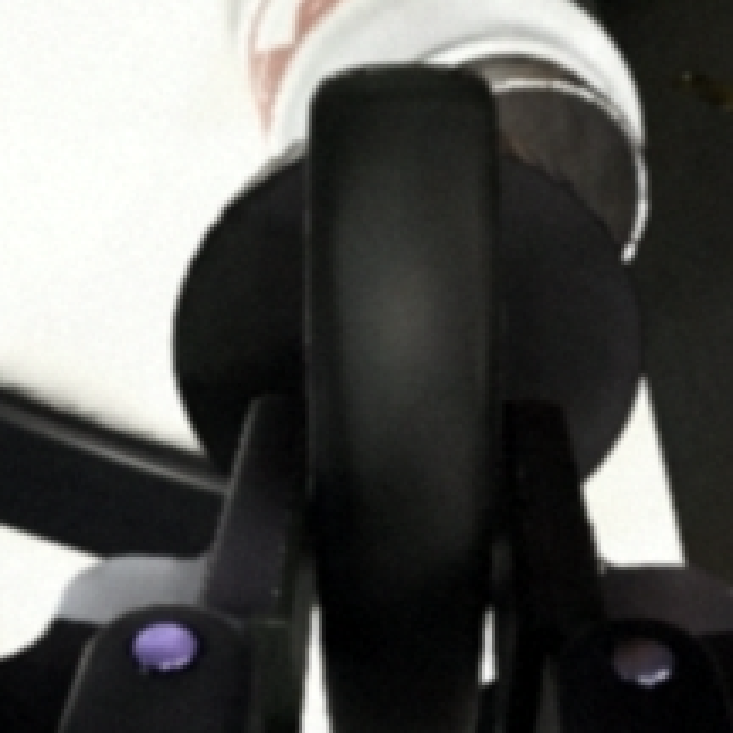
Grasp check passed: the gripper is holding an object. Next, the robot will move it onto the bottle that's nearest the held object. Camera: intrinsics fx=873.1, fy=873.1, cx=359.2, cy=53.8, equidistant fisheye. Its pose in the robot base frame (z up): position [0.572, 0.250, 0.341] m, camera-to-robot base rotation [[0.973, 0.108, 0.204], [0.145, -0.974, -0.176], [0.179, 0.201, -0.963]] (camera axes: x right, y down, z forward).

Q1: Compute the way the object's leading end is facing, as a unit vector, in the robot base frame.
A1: [0.25, -0.05, -0.97]
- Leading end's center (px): [409, 309]
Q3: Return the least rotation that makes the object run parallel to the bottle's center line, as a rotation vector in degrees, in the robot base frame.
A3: [3, 14, 0]
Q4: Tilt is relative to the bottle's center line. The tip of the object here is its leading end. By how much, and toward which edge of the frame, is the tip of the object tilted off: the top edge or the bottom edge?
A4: 5° toward the bottom edge
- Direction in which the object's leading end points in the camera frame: [0.06, -0.12, 0.99]
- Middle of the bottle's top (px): [522, 218]
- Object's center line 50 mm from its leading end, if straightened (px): [507, 503]
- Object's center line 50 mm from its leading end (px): [405, 482]
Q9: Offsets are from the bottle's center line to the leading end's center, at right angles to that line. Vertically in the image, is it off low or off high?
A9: Low
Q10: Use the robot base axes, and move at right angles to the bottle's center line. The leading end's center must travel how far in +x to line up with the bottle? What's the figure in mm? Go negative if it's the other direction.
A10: 28.9
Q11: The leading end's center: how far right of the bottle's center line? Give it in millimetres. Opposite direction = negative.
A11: -29.6
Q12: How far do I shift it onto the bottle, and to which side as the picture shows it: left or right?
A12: 29.6 mm to the right
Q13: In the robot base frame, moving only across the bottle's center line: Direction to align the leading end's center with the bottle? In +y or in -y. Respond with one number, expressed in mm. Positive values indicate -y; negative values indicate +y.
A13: -7.2
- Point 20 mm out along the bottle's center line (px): [561, 259]
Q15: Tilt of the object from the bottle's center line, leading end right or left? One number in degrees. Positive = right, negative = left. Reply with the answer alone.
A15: 14
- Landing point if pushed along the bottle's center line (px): [376, 244]
